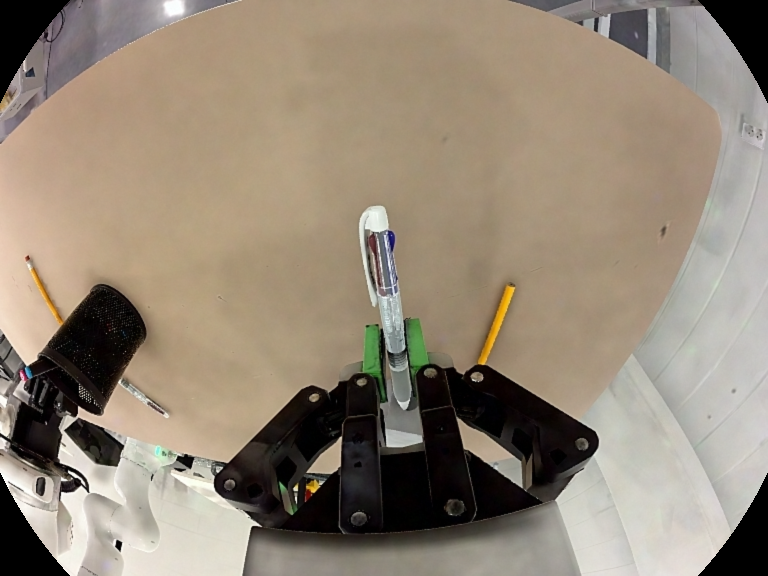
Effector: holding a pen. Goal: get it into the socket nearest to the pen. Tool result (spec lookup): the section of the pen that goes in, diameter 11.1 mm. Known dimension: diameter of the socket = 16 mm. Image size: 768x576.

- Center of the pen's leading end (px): (404, 407)
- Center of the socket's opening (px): (408, 400)
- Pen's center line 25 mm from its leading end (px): (401, 388)
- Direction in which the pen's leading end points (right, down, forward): [0.12, 0.80, 0.59]
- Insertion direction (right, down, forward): [-0.05, 0.67, 0.74]
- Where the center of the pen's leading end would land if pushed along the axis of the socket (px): (404, 409)
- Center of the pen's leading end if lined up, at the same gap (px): (408, 399)
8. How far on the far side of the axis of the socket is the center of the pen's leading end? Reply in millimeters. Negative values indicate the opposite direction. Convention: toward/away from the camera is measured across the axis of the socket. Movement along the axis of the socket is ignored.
-7.4
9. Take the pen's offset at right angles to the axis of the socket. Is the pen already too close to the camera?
Yes
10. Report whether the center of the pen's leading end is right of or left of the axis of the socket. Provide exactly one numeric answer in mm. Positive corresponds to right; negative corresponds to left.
-0.8
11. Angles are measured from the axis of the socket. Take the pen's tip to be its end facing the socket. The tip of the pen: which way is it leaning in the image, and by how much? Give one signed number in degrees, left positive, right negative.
-13°
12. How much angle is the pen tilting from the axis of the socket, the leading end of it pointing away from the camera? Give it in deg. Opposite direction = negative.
-8
